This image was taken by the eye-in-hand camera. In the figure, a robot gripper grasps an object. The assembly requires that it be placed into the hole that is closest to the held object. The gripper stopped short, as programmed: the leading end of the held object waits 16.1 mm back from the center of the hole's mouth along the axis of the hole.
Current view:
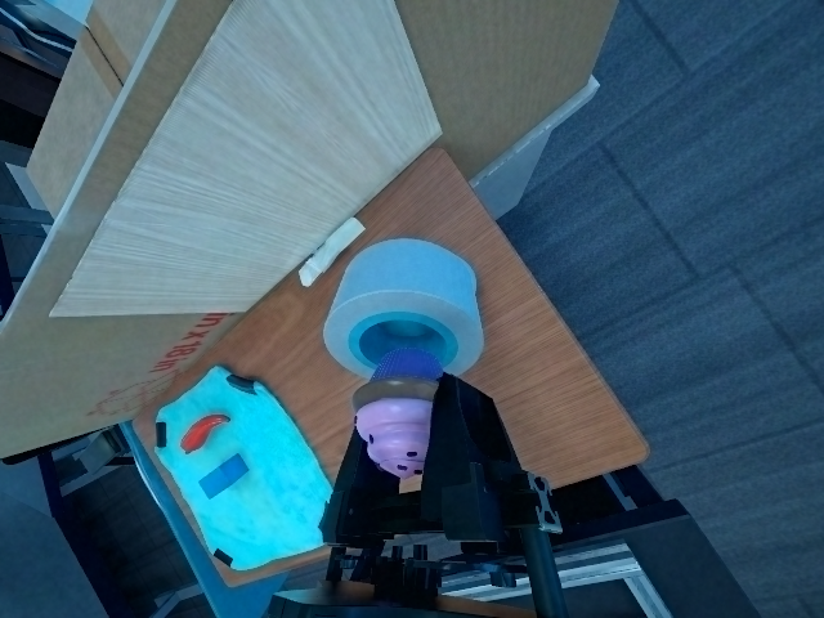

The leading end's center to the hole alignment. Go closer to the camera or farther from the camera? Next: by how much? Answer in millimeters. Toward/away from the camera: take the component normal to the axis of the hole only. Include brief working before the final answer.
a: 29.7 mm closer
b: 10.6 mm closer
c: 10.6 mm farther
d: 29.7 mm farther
Leading end at (410,363), hole at (403,349)
Gap along the axis ≈ 16.1 mm
Pushed straight in, it lands at (412,339)
Its miss has a component of 10.7 px closer to the camera
Scale that way ≈ 1.01 px/mm
Offset = 10.7 / 1.01 = 10.6 mm
=> c
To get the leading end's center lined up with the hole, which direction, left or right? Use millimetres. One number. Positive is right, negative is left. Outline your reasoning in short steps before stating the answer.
Leading end at (410,363), hole at (403,349)
Gap along the axis ≈ 16.1 mm
Pushed straight in, it lands at (412,339)
Its miss has a component of 8.1 px right
Scale that way ≈ 1.71 px/mm
Offset = 8.1 / 1.71 = 4.7 mm
=> -4.7
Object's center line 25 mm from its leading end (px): (408,411)
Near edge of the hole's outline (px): (404,320)
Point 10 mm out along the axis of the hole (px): (402,363)
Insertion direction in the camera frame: [0.05, -0.71, 0.70]
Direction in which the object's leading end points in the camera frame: [0.04, -0.70, 0.71]
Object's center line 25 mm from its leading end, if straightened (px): (408,411)
